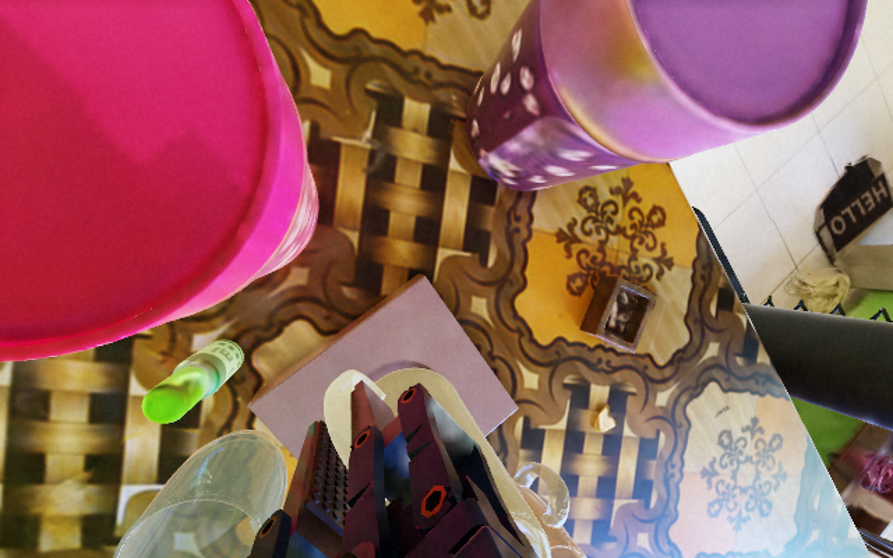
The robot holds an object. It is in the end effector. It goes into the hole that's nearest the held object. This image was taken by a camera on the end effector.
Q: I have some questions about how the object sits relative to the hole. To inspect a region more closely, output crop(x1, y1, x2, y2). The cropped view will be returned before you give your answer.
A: crop(300, 308, 550, 558)
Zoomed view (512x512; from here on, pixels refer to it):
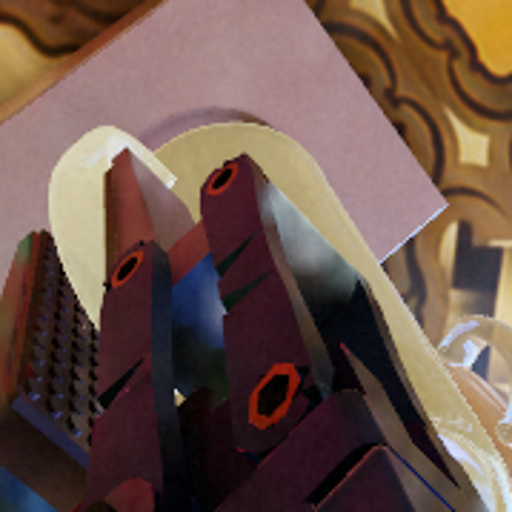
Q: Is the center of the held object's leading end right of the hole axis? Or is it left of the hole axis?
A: right
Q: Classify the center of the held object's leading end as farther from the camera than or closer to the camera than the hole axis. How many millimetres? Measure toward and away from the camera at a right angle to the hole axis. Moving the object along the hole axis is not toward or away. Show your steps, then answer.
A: Leading end at [224, 231], hole at [205, 208]
Gap along the axis ≈ 33.5 mm
Pushed straight in, it lands at [211, 191]
Its miss has a component of 13.3 px closer to the camera
Scale that way ≈ 2.41 px/mm
Offset = 13.3 / 2.41 = 5.5 mm
Answer: closer, 5.5 mm
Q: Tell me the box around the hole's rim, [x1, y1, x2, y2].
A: [98, 107, 305, 308]
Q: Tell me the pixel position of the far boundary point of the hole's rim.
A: [234, 299]
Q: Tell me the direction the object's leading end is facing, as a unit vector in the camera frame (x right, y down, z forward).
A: [-0.27, -0.11, 0.96]
